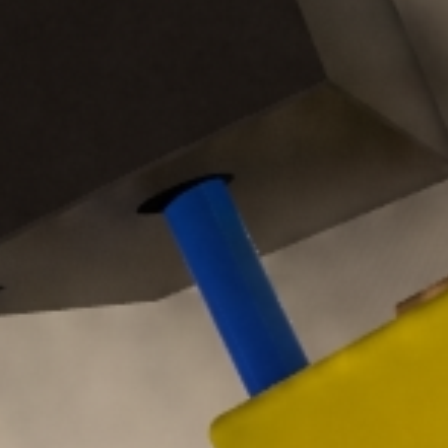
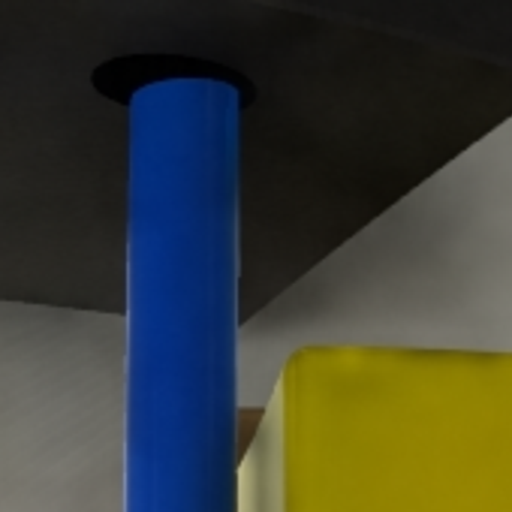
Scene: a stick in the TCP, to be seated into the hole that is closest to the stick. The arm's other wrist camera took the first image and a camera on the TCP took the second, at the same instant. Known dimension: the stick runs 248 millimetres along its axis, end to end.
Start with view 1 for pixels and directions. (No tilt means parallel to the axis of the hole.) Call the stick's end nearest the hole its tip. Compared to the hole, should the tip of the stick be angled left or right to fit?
Right.
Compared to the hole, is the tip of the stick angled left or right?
Left.
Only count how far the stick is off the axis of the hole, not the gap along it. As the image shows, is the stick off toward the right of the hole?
Yes
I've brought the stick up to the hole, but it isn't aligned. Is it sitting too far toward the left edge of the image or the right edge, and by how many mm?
The right edge, 0.8 mm
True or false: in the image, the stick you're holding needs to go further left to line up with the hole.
True
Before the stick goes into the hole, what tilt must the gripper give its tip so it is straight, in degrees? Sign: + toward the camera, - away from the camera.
+2.4°
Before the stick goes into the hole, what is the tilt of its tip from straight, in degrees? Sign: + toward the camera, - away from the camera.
-2.4°
